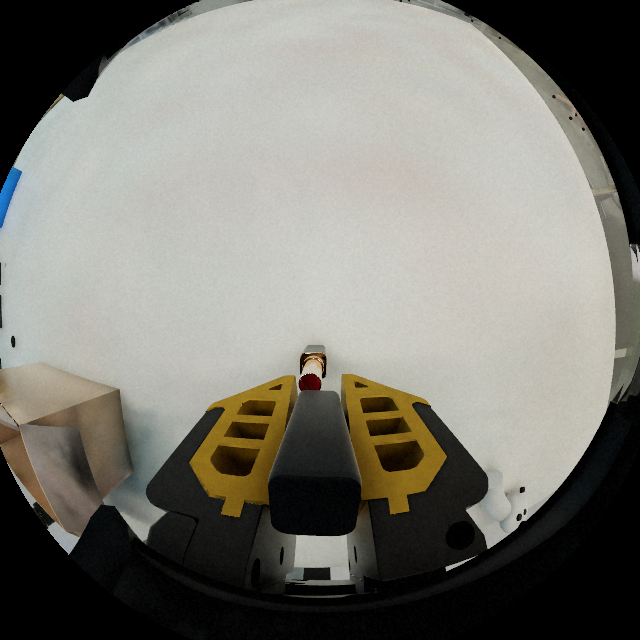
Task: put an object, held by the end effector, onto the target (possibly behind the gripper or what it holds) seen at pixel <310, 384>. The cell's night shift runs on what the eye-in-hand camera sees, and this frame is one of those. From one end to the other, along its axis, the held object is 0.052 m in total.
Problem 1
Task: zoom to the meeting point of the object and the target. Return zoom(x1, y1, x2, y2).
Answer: zoom(270, 360, 390, 480)
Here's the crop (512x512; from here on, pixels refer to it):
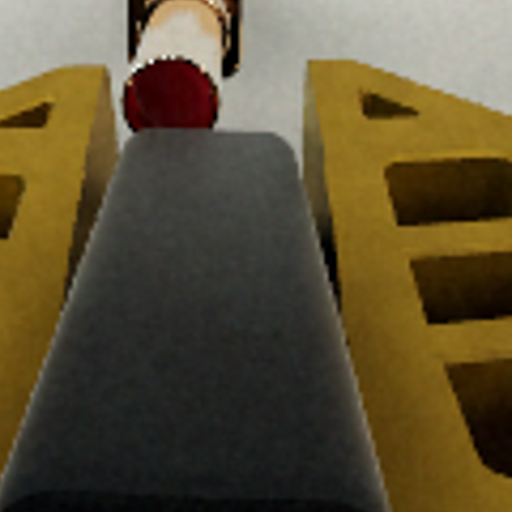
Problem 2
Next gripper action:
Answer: Swing the object's back end 2° to the far side, pivoting on its leading end. Move the object 4.1 mm left and 6.7 mm to the near side. Then slide it straight on.
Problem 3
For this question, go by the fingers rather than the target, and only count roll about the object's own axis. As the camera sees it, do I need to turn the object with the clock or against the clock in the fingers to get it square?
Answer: against
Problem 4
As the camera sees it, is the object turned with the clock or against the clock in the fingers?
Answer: with
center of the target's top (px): (170,103)
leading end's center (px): (206,212)
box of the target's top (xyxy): [120, 54, 221, 151]
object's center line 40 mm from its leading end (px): (194,476)
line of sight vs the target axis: 15°
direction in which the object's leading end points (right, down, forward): [0.01, 0.04, 1.00]
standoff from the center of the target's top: 9.7 mm
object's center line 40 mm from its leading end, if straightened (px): (196,502)
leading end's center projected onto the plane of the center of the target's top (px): (208,175)
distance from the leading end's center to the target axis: 7.8 mm
